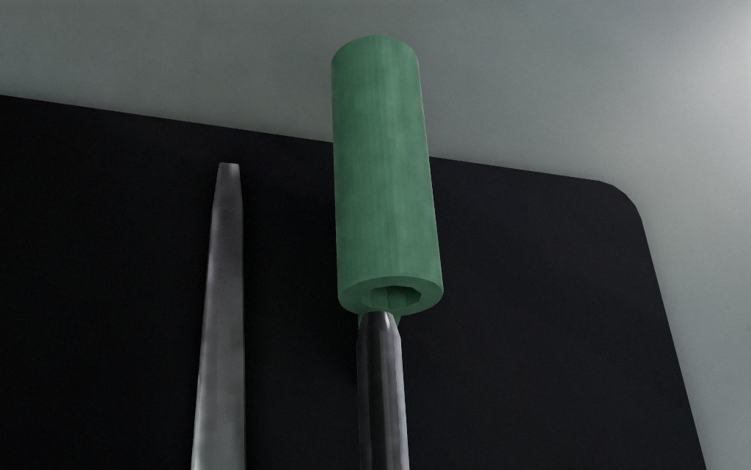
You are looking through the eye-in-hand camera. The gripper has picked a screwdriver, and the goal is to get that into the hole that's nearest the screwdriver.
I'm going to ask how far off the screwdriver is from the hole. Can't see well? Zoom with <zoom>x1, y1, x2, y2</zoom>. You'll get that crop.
<zoom>260, 260, 470, 470</zoom>
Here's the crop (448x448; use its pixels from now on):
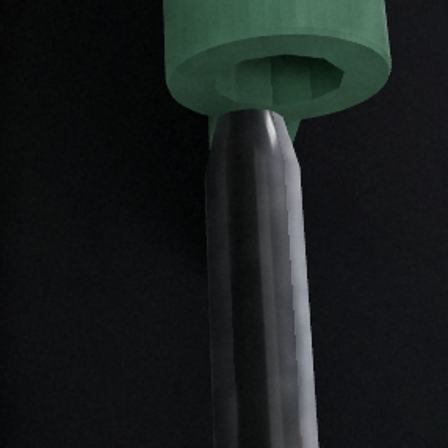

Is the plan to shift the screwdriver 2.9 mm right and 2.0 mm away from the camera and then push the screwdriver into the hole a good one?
Yes. It's already straight, so go ahead.
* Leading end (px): [249, 121]
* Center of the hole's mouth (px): [278, 81]
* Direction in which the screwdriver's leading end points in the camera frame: [-0.05, -0.88, 0.47]
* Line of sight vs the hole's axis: 67 degrees
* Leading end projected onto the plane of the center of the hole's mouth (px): [246, 74]
